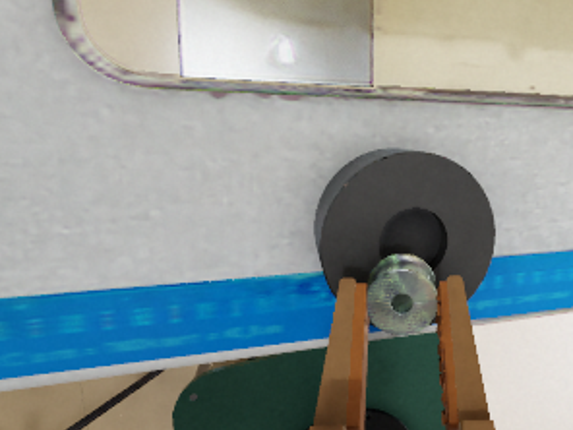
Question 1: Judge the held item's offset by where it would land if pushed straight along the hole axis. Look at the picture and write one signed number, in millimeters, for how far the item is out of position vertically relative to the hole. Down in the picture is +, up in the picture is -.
+7.3 mm

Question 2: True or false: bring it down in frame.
False

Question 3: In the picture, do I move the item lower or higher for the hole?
Move it higher in the picture.

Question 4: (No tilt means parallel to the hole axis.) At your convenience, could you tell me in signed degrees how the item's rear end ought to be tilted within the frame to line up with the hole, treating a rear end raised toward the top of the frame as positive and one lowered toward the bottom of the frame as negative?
+7.1°

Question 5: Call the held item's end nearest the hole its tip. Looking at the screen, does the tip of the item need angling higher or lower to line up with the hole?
Lower

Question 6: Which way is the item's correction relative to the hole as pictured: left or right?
Right

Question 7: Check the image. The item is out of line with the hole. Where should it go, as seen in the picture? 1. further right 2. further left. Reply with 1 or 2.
1

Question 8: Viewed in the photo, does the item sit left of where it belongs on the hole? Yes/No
Yes

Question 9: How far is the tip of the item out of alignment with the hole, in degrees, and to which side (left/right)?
15.5 degrees, right
